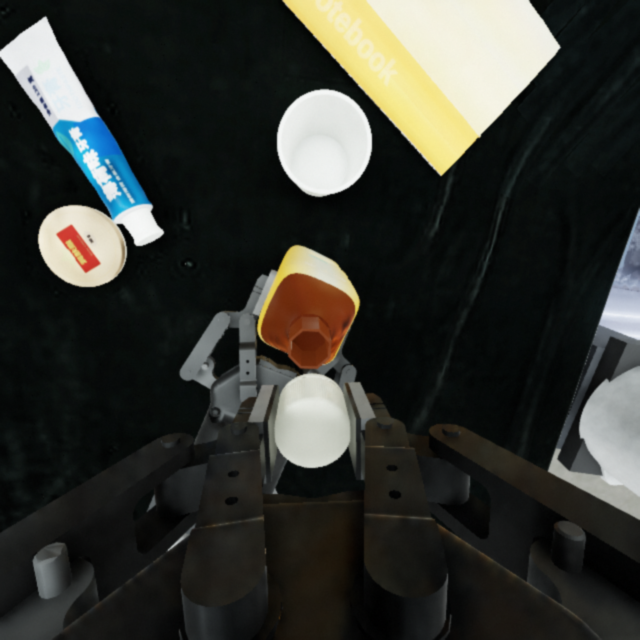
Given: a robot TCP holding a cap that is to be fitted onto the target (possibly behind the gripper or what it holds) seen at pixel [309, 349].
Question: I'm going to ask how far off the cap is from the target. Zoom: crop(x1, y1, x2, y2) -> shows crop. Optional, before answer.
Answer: crop(240, 280, 450, 490)
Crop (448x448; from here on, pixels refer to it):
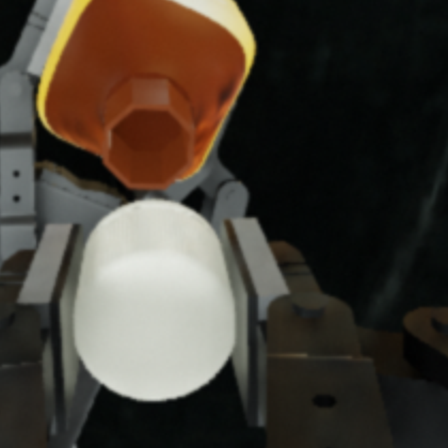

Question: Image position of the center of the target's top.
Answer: (148, 147)

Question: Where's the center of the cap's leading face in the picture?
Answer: (153, 266)

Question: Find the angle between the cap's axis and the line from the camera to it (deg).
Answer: 25.0

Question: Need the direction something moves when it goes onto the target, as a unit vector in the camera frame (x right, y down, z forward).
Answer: [-0.04, -0.29, 0.96]

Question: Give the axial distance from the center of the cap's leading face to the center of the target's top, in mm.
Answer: 32

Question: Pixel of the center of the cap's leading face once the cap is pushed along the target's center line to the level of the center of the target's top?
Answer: (150, 200)

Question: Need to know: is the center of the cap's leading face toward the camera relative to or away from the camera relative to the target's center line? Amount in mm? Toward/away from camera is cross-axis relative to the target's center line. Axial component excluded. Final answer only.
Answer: 14 mm away

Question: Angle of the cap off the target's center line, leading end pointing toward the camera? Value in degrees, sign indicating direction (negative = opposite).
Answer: -5.0

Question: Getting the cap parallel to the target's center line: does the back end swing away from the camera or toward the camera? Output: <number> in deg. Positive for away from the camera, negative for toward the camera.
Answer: 5.0
